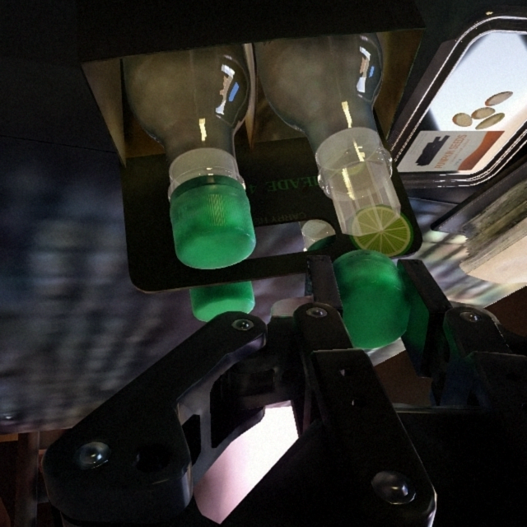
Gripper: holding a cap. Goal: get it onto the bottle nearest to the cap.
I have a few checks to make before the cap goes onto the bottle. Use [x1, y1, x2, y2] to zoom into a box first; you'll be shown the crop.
[230, 150, 470, 390]
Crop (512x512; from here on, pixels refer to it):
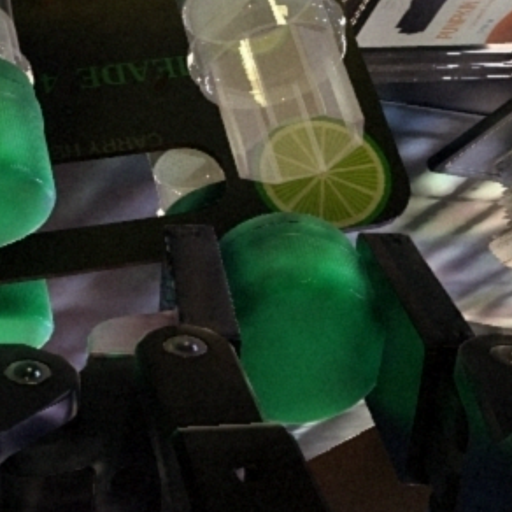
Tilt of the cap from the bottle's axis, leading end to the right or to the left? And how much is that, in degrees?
0 degrees
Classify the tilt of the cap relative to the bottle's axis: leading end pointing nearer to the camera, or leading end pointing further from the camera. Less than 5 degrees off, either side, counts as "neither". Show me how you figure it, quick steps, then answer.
If it were straight, the cap would be seen about 69° from end-on
It's seen about 33° from end-on
Its back end leans 69 - 33 = 36° nearer to the camera, so its leading end points further from the camera
Final answer: Further
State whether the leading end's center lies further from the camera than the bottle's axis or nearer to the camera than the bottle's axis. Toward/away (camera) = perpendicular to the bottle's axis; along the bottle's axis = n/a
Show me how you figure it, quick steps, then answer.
Leading end at (280, 281), bottle at (300, 149)
Gap along the axis ≈ 15.5 mm
Pushed straight on, it lands at (254, 197)
Its miss has a component of 32.2 px further from the camera
Scale that way ≈ 2.83 px/mm
Offset = 32.2 / 2.83 = 11.4 mm
Final answer: Further
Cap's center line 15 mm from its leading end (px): (294, 335)
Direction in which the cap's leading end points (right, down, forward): [0.03, -0.50, 0.87]
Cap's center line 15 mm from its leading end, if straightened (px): (306, 369)
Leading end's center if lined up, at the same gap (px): (329, 237)
